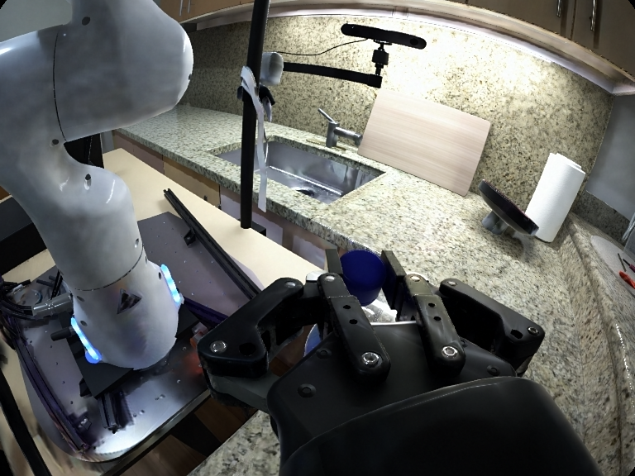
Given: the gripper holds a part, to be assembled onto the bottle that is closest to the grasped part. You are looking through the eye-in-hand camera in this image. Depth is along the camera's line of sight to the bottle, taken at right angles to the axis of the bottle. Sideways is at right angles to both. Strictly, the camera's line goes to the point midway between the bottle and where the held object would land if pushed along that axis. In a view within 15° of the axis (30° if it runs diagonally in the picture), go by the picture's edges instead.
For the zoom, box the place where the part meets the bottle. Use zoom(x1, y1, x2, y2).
zoom(290, 230, 390, 330)
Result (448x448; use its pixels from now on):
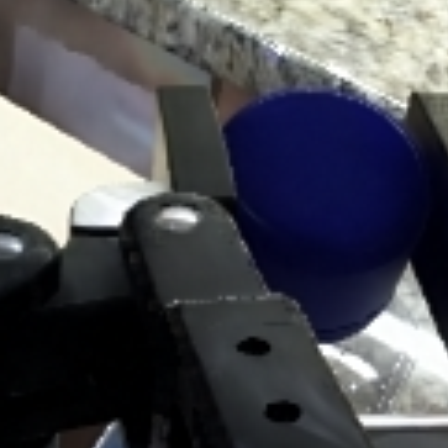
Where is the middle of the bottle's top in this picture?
(341, 327)
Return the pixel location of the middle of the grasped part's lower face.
(298, 256)
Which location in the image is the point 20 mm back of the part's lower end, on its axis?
(322, 173)
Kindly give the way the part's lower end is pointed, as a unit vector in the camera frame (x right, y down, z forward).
[-0.04, 0.69, 0.73]
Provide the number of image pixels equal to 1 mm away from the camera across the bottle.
4.7
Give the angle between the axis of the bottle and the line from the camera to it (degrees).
44°
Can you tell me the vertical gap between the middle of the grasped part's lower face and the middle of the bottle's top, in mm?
13.6 mm
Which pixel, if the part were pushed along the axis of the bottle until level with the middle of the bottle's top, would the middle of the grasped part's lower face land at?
(277, 318)
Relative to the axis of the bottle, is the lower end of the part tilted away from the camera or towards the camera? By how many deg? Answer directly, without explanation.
Away, 12°
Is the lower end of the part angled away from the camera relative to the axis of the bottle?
Yes
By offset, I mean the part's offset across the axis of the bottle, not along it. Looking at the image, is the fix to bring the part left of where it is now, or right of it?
The fix is to bring it right.
